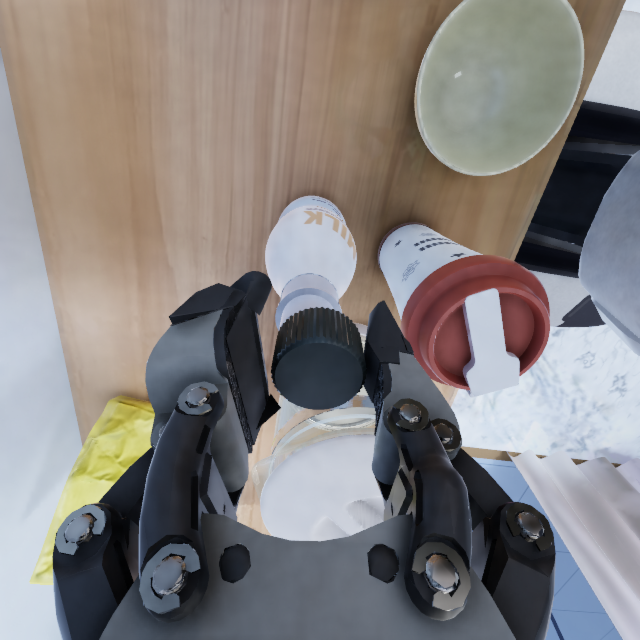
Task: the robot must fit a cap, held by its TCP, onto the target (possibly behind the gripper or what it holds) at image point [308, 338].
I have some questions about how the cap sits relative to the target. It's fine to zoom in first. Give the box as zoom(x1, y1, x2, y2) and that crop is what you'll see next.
zoom(210, 220, 410, 420)
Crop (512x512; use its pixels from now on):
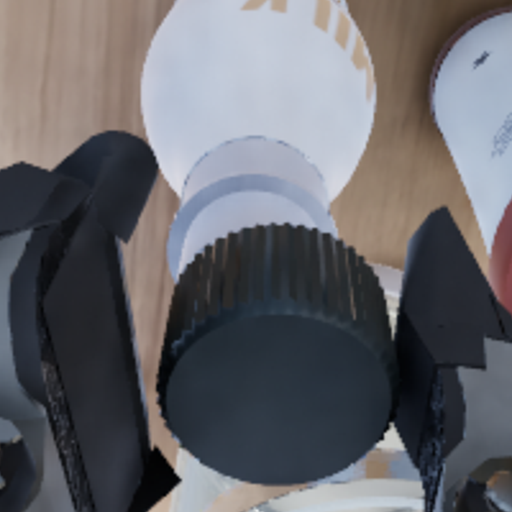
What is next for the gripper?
Tilt the cap's tail end 5° toward the camera, pivoting on its leading end. Shift the cap 4.2 mm left and 8.0 mm away from the camera. Then push it straight on.
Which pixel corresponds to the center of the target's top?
[251, 302]
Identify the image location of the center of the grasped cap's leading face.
[278, 315]
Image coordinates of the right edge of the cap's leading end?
[386, 317]
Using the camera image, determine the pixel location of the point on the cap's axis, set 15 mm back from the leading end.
[278, 382]
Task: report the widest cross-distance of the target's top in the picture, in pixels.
156 px
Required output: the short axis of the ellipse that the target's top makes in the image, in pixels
134 px
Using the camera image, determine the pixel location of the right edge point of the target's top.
[329, 303]
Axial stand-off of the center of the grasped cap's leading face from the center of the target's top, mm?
17.8 mm
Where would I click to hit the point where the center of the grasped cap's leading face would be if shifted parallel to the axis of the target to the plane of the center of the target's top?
[277, 260]
